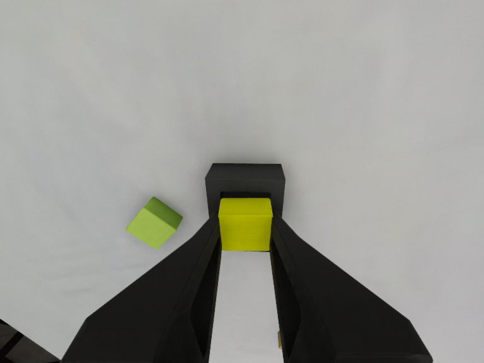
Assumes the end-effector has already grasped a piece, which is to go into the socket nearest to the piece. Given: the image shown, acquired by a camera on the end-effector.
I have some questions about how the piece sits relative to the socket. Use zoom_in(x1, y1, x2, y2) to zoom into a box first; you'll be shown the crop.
zoom_in(190, 160, 300, 270)
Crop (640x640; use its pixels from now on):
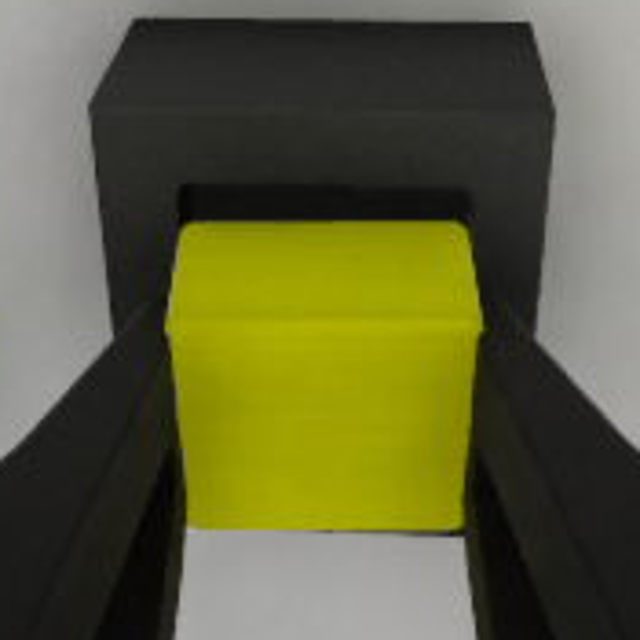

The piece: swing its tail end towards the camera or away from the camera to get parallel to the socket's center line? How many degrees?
Towards, 7°

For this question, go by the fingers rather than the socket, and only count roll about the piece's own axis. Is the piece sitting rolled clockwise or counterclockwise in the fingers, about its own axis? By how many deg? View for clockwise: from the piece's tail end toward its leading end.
0°

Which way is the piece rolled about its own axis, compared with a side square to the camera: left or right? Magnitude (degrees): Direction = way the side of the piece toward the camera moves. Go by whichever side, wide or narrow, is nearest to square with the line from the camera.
0°

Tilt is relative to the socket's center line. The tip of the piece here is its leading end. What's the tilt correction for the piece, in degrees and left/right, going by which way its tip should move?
4° right
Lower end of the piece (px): (323, 324)
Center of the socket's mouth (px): (325, 310)
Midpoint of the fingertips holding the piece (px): (323, 339)
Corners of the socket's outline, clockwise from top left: (175, 181), (476, 188), (462, 428), (192, 418)
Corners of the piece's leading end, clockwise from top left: (178, 217), (468, 216), (451, 418), (197, 419)
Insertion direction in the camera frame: [0.07, -0.45, 0.89]
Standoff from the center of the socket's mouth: 2.5 mm
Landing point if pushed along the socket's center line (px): (325, 310)
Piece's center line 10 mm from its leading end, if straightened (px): (318, 387)
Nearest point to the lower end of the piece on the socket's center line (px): (324, 325)
